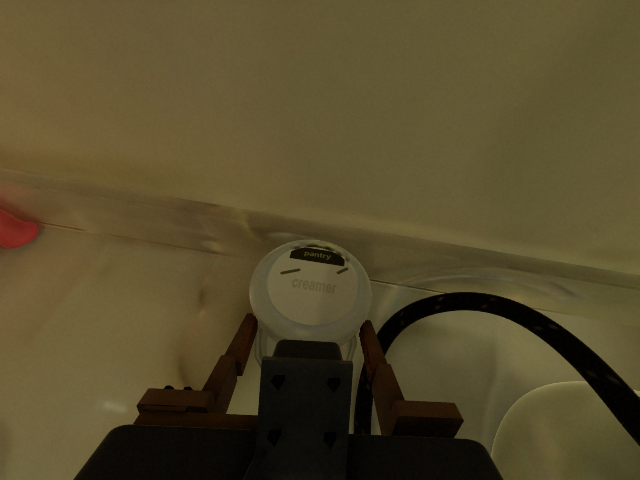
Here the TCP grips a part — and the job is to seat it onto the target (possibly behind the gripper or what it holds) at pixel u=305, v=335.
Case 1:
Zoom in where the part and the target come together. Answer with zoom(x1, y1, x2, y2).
zoom(130, 150, 430, 450)
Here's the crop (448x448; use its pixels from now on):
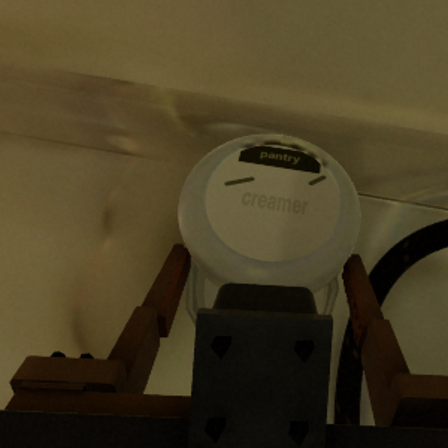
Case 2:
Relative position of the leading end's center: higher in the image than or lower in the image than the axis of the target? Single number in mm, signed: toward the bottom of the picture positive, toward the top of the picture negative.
-28.0
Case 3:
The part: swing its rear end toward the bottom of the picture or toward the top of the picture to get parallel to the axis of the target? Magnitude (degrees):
11° down
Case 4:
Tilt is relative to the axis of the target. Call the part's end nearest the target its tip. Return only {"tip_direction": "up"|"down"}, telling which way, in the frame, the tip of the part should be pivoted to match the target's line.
{"tip_direction": "up"}
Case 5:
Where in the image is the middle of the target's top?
(262, 276)
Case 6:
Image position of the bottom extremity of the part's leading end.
(269, 306)
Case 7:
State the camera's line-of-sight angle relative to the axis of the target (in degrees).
8
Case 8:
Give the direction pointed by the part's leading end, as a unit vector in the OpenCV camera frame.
[-0.07, 0.67, 0.74]
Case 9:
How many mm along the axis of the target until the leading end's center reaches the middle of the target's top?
Unclear from nearly end-on: probably 11 to 31 mm. A look from the side would help.
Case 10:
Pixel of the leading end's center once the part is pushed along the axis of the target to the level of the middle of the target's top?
(270, 224)
